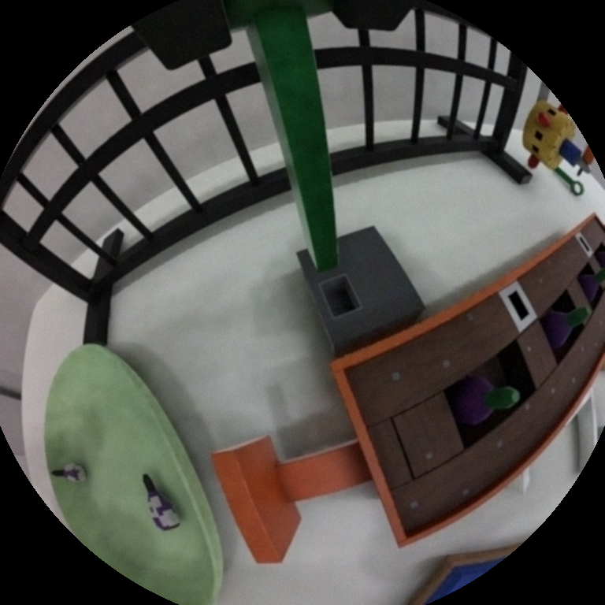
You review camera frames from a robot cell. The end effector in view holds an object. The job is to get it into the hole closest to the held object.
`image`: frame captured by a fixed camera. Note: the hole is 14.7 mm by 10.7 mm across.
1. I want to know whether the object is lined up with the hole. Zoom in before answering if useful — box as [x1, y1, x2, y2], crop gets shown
[230, 120, 450, 340]
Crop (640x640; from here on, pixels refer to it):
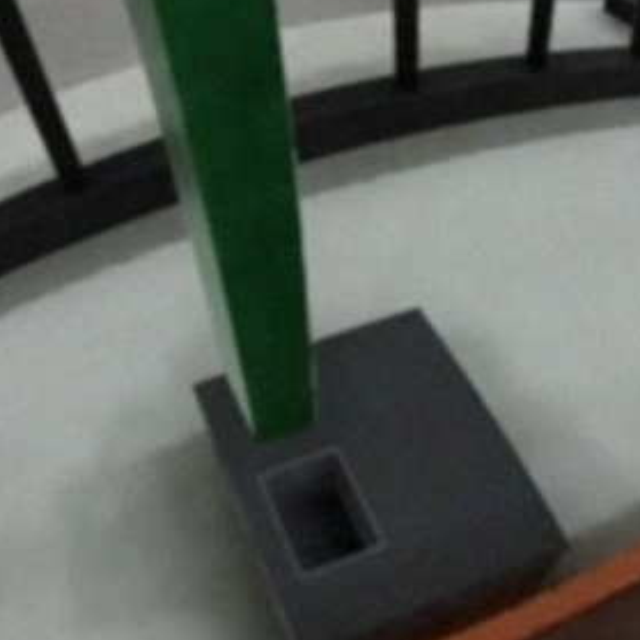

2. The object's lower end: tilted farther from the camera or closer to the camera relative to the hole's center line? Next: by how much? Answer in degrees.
Closer, 0.5 degrees

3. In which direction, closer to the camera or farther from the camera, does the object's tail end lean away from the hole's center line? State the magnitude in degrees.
Farther, 0.5 degrees

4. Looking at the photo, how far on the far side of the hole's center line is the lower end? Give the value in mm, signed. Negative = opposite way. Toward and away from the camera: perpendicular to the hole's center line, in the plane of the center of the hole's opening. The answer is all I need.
+0.4

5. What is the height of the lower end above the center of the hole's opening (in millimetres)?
20.9 mm

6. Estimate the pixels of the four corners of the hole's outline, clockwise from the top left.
(261, 478), (335, 450), (381, 543), (302, 574)

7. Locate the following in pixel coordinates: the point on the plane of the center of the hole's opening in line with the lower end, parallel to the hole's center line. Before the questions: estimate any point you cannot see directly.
(288, 510)

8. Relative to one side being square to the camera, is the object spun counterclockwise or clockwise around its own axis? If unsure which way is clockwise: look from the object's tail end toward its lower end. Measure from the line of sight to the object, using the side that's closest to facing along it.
Counterclockwise

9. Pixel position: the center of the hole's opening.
(319, 509)

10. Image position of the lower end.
(273, 421)

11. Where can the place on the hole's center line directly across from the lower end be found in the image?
(313, 419)

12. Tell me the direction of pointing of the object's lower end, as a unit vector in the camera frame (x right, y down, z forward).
[0.17, 0.42, 0.89]
